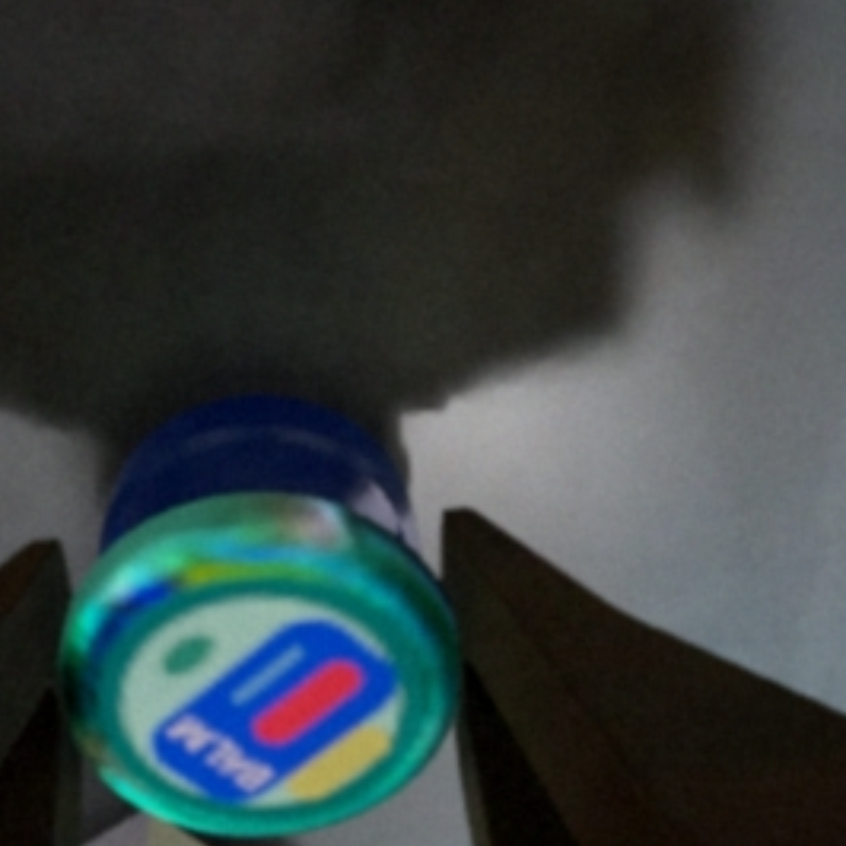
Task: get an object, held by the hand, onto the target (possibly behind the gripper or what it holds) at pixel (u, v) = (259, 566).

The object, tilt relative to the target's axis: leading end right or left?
left
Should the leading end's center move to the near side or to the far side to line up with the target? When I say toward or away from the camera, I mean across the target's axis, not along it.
far side
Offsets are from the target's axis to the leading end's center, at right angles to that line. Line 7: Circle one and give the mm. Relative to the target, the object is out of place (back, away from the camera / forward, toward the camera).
Forward, toward the camera, 4.2 mm
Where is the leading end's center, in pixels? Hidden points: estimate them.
(260, 660)
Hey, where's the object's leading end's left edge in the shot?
(63, 656)
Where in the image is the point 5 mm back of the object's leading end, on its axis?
(261, 695)
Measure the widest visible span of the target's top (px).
325 px
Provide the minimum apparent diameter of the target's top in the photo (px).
262 px
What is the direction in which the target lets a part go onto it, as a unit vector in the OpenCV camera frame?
[0.01, -0.54, 0.84]
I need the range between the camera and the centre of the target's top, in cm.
13.5 cm
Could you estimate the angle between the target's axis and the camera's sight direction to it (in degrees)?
36.2 degrees
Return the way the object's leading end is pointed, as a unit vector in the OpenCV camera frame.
[-0.02, -0.53, 0.85]
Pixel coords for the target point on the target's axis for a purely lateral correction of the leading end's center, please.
(256, 693)
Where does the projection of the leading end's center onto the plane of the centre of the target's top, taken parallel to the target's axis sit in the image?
(263, 534)
